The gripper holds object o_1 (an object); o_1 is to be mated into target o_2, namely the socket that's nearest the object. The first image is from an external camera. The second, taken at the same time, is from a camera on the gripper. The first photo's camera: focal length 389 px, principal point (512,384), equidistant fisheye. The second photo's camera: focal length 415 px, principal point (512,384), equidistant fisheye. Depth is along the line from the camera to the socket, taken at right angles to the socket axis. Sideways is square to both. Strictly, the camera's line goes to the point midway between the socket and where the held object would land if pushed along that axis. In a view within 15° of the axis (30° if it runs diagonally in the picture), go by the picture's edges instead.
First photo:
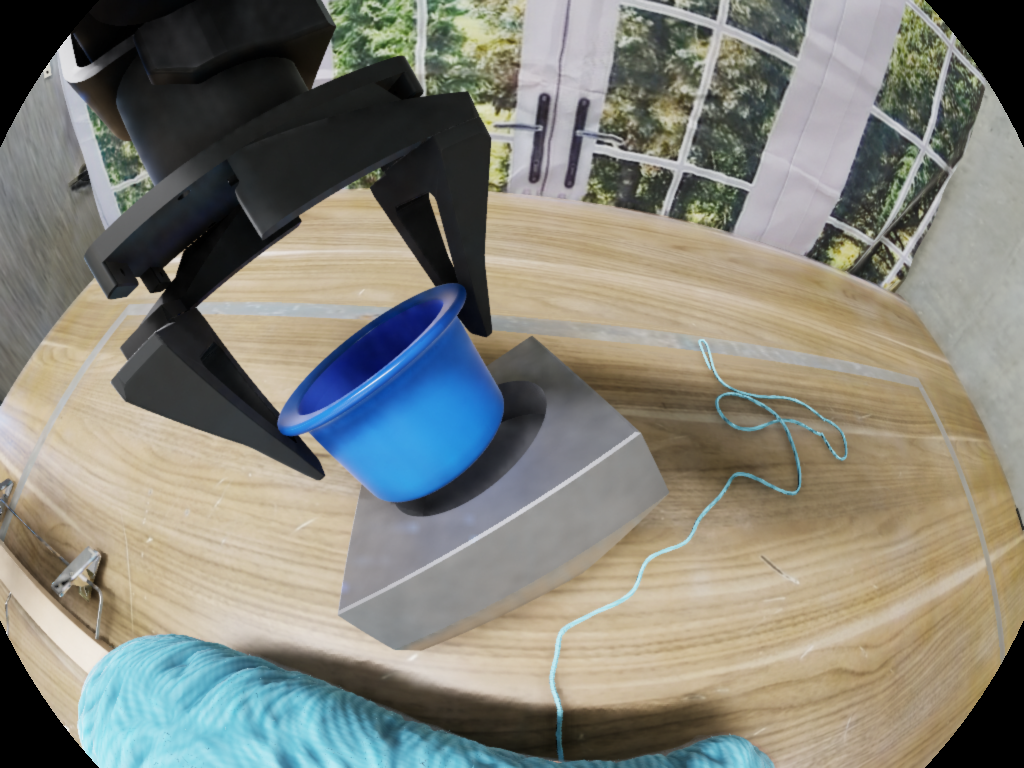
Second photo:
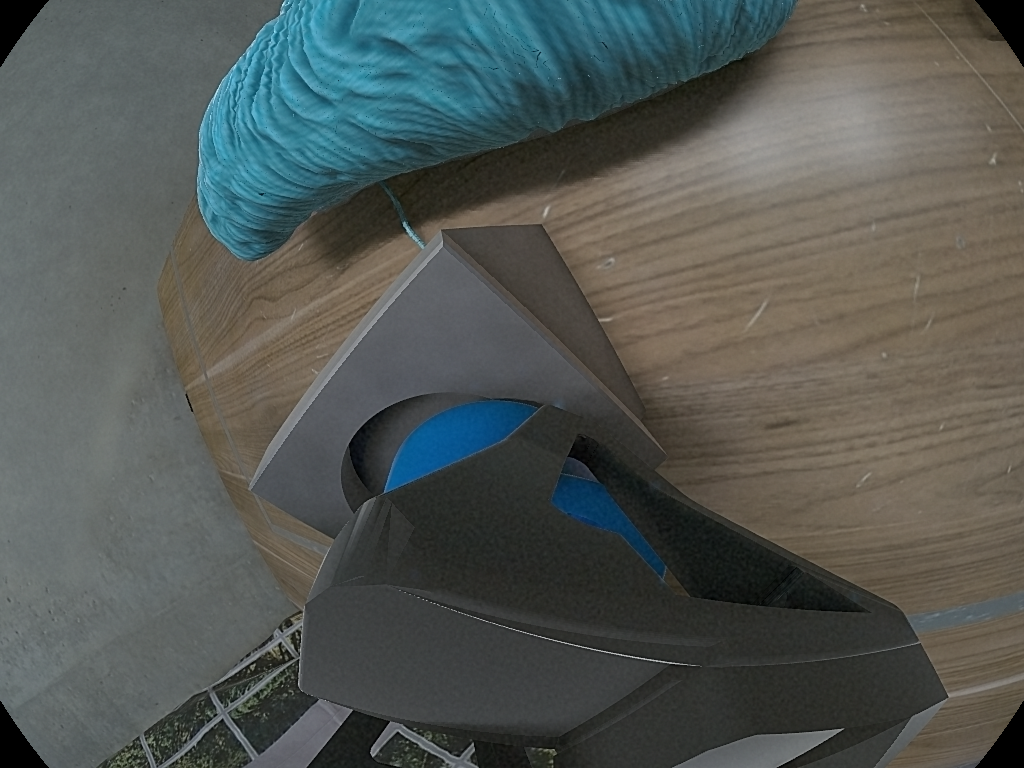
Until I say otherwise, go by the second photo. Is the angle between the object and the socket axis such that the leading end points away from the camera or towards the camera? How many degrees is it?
Away, 2 degrees
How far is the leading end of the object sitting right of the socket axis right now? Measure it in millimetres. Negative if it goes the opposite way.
14
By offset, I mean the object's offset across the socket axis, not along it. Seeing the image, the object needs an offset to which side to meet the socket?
The left
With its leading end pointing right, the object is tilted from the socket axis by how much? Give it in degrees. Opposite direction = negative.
5
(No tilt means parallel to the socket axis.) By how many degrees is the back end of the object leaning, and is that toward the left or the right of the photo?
5°, toward the left.
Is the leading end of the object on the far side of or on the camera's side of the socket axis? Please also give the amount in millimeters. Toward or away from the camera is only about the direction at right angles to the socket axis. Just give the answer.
0 mm
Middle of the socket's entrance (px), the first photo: (464,441)
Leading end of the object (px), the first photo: (434,439)
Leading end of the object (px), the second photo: (492,485)
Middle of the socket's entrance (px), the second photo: (447,486)
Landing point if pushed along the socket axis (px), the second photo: (490,479)
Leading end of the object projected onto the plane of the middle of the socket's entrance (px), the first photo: (439,445)
